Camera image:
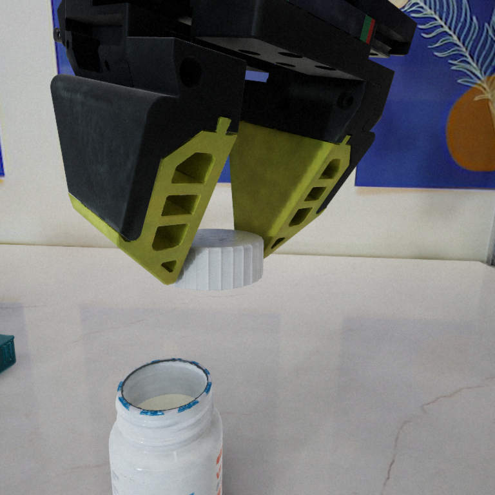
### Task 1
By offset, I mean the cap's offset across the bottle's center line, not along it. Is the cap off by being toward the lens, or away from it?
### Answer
Away from the lens, 13.6 mm.
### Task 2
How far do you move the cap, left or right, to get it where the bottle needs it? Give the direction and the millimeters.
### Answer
18.6 mm left
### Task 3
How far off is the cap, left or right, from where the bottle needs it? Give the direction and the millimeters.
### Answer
18.6 mm right
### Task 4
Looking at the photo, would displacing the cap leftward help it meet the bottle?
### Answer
Yes
